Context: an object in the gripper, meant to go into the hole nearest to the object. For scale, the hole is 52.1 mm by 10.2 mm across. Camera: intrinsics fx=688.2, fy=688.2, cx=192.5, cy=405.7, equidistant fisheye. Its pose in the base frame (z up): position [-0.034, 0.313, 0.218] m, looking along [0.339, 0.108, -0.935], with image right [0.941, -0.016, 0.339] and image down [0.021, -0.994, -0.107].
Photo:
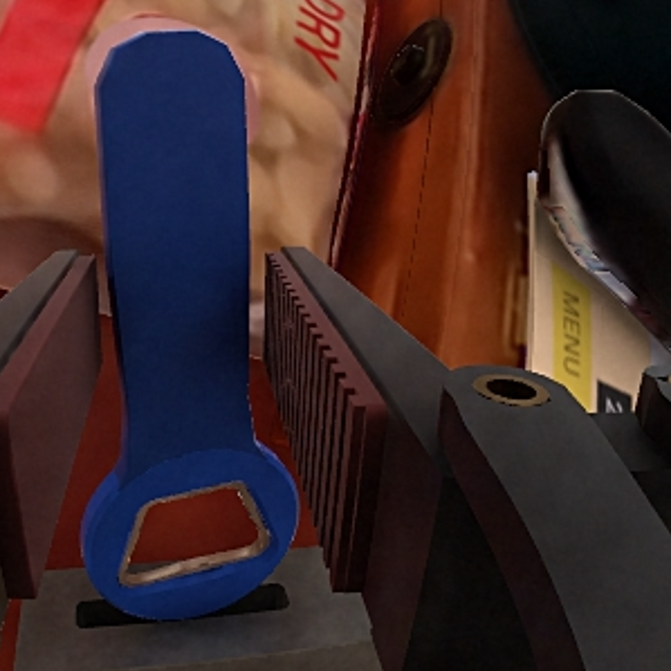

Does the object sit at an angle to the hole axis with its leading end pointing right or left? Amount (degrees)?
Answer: Right, 1°
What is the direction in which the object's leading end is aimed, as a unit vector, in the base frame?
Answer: [0.23, -0.80, -0.55]
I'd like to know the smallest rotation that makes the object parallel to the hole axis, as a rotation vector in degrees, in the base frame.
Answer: [-5, 0, -3]
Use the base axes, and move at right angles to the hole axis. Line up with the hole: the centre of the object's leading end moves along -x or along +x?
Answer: -x
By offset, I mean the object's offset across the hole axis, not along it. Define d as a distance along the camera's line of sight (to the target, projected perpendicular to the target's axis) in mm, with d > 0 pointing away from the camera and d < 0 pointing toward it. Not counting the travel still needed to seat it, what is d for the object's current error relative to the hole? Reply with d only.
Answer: -2
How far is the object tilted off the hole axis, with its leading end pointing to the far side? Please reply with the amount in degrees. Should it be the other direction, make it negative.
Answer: 6
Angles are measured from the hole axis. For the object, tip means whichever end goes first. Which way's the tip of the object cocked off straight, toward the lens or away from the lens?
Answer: Away
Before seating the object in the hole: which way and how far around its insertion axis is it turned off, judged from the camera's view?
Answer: counterclockwise 11°
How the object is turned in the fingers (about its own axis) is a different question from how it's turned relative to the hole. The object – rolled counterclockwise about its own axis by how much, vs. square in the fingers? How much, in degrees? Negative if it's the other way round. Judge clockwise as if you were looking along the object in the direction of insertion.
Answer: 17
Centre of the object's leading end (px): [196, 608]
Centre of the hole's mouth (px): [182, 606]
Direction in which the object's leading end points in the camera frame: [0.04, 0.86, 0.50]
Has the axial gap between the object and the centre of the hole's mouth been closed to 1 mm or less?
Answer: Yes
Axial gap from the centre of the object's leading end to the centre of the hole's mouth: 1 mm
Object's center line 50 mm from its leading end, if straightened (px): [191, 421]
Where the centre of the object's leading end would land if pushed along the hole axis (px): [196, 611]
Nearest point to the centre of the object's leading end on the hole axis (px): [182, 603]
